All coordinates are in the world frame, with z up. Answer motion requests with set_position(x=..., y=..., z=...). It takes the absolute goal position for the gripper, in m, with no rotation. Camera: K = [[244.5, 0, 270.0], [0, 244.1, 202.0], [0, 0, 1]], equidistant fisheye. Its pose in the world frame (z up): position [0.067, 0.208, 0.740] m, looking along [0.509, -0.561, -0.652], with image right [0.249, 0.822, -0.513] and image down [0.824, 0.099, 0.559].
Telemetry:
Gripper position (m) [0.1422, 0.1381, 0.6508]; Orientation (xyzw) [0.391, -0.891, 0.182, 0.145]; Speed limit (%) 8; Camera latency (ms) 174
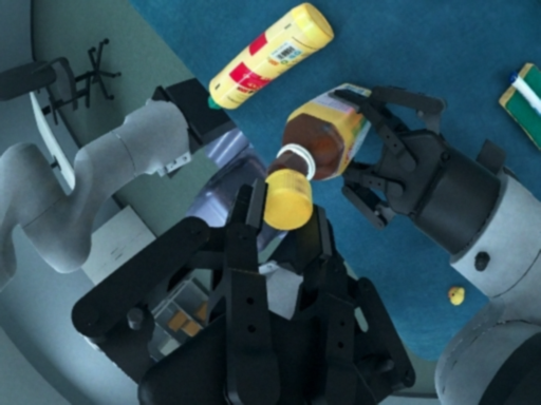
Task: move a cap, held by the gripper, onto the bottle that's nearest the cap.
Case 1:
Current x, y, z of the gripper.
[0.1422, 0.1381, 0.6508]
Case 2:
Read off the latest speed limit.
8%
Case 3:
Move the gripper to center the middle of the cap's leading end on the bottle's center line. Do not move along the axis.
set_position(x=0.1412, y=0.1284, z=0.6508)
